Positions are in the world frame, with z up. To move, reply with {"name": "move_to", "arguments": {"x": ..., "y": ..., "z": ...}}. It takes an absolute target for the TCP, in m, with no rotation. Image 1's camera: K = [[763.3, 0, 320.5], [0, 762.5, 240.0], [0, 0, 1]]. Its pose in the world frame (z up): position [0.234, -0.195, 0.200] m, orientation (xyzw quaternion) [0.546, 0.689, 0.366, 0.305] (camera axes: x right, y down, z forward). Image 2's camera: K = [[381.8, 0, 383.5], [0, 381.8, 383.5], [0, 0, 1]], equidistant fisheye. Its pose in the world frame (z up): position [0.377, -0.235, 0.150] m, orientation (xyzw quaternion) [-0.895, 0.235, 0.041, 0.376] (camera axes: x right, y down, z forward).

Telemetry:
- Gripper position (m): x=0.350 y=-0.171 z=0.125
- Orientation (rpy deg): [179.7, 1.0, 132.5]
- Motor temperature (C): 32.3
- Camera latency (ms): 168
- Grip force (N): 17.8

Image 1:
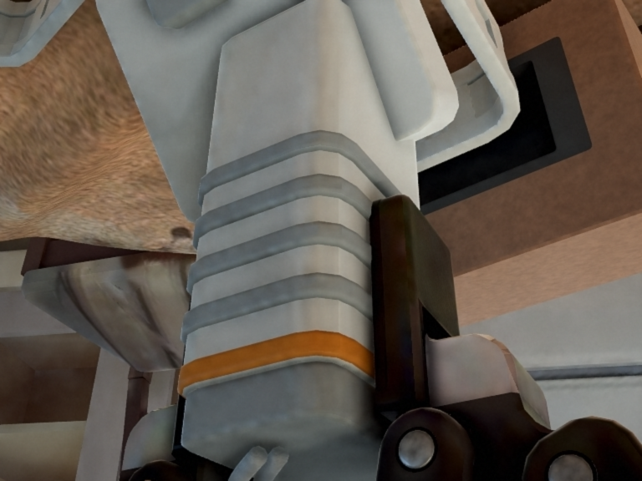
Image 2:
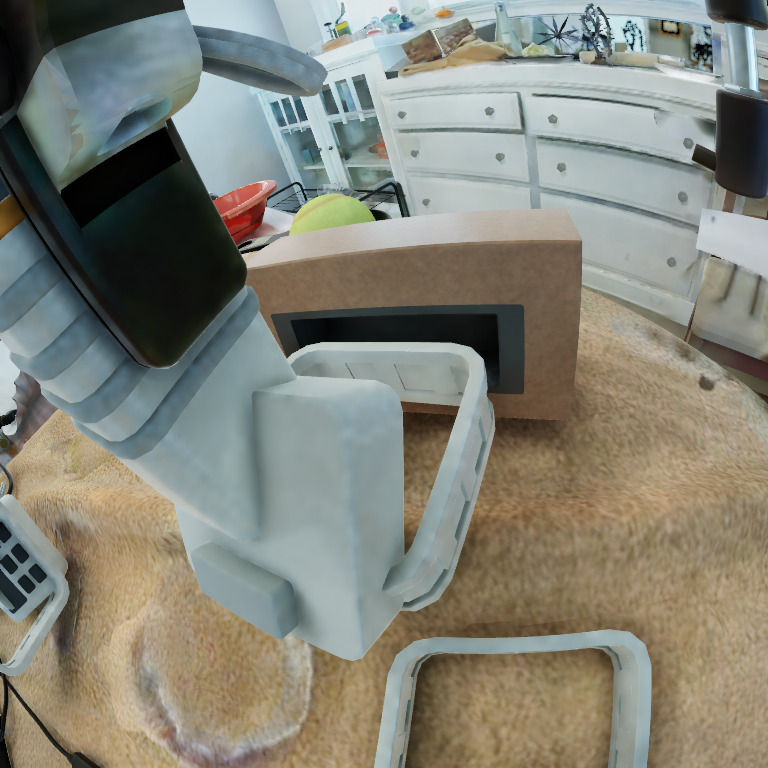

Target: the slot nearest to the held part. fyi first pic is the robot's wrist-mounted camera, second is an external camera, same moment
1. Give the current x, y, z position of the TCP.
x=0.350 y=-0.171 z=0.125

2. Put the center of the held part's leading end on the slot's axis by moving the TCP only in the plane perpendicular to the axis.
{"name": "move_to", "arguments": {"x": 0.349, "y": -0.169, "z": 0.129}}
